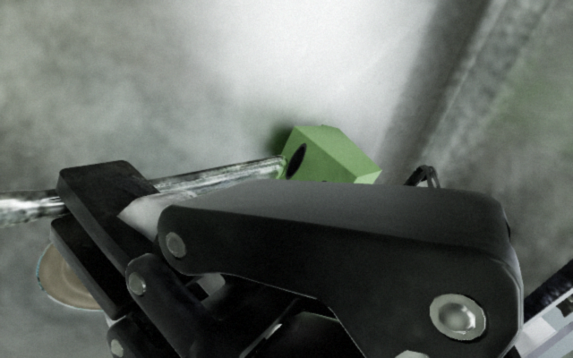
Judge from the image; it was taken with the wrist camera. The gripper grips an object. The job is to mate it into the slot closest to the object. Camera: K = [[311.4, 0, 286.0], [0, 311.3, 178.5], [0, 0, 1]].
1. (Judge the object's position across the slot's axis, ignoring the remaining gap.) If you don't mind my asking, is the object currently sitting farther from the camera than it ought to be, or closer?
closer
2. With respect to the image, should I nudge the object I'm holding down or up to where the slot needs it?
up
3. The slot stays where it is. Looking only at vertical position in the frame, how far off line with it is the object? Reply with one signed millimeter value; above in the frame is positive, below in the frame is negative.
-4 mm
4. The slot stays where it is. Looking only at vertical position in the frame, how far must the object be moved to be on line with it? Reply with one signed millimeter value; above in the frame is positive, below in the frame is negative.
+4 mm
